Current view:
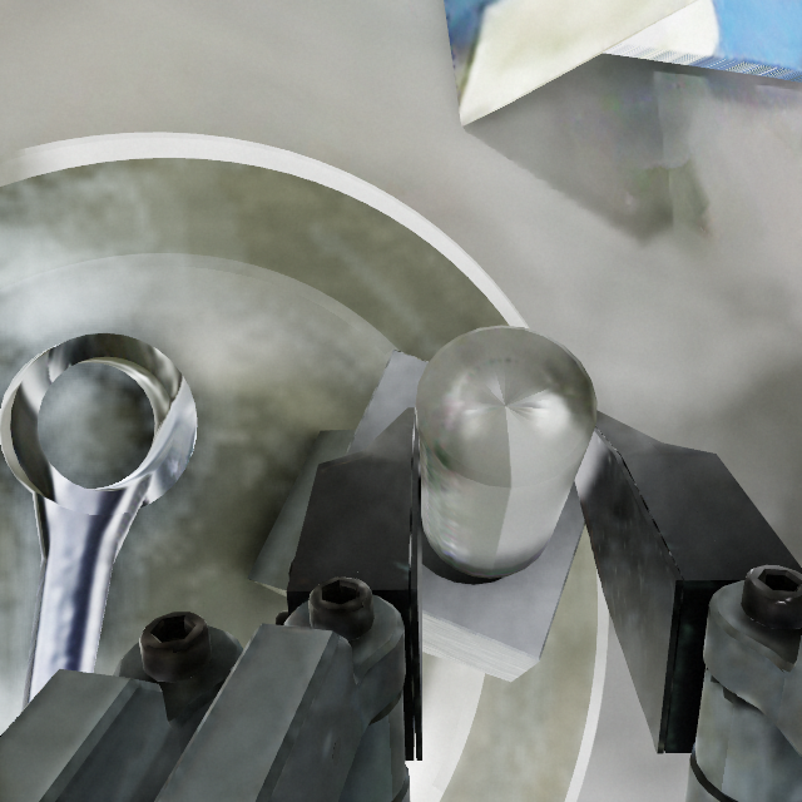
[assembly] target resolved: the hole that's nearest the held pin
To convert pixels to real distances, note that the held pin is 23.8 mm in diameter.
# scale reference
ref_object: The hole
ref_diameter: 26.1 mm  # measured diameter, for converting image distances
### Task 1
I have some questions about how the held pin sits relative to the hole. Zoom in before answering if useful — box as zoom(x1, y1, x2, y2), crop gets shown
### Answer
zoom(280, 270, 610, 600)
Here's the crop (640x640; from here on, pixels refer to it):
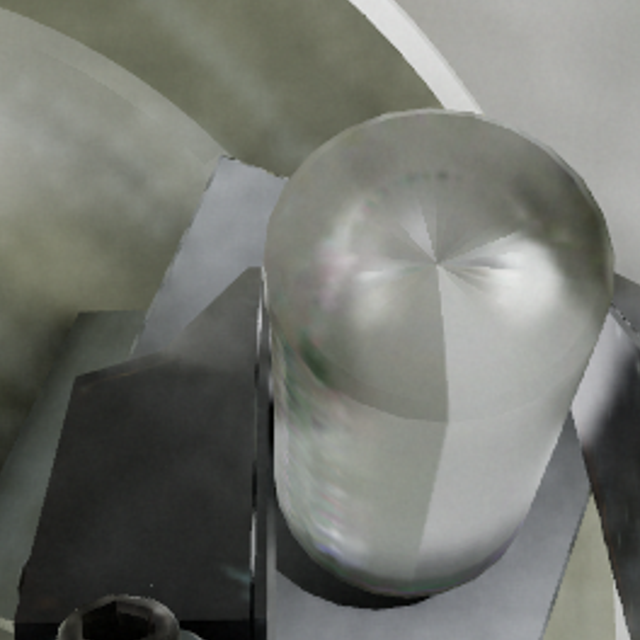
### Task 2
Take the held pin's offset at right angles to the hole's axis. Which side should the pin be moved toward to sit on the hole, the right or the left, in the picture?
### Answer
left
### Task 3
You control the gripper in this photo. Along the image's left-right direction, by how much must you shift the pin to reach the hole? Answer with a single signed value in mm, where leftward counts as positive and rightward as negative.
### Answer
+3 mm
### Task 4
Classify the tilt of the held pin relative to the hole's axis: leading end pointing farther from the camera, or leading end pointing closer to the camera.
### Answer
Closer
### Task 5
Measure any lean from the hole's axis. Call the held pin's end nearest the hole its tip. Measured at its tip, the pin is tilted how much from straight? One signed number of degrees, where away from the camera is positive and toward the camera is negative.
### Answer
-2.8°
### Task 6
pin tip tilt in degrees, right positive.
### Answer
2.6
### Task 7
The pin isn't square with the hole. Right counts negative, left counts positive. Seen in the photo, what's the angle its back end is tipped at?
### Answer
2.6°
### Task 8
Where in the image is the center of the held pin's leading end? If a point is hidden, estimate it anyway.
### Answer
(402, 474)
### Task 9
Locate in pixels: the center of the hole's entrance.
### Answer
(371, 471)
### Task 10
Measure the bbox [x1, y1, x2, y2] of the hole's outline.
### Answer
[233, 341, 509, 610]
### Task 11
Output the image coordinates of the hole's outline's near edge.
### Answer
(332, 603)
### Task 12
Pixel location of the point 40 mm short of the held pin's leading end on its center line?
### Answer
(432, 293)
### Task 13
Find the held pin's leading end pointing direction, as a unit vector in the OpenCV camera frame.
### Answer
[0.04, 0.44, 0.89]
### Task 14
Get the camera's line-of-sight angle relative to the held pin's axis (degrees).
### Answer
19.0 deg
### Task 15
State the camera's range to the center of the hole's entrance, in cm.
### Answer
15.6 cm
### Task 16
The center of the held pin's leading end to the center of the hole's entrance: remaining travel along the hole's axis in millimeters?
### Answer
3 mm
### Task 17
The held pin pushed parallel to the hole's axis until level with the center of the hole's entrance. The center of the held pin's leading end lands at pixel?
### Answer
(399, 481)
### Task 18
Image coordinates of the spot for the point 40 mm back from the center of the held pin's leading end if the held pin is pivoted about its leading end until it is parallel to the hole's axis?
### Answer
(450, 324)
